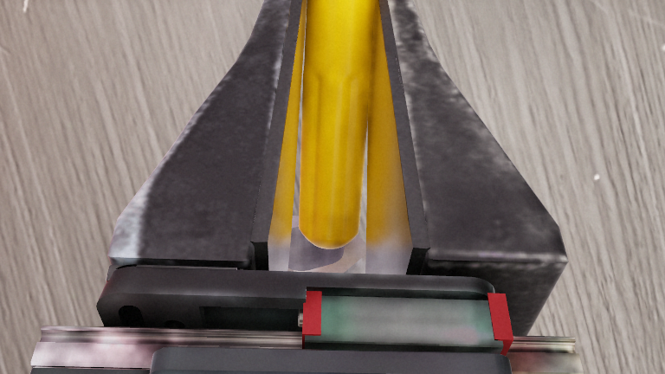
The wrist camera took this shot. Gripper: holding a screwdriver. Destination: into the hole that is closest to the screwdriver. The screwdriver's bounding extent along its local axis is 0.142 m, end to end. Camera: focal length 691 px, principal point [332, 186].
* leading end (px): [328, 244]
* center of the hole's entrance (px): [306, 246]
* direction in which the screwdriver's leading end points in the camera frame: [-0.05, 0.90, 0.43]
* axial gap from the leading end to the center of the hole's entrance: 2.7 mm
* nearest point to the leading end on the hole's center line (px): [306, 238]
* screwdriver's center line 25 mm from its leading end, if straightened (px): [326, 161]
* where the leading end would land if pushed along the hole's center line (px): [328, 253]

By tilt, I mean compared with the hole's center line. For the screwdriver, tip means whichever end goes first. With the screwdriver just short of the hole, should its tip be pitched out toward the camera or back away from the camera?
Back away from the camera

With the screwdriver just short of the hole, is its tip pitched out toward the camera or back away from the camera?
Out toward the camera

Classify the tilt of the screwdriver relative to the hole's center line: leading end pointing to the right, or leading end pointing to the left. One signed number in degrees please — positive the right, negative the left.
-4

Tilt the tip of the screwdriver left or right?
Right

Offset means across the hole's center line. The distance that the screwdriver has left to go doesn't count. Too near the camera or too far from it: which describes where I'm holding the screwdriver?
Too near the camera.

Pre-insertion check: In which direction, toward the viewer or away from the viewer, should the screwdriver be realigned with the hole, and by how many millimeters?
Away from the viewer, 3.5 mm
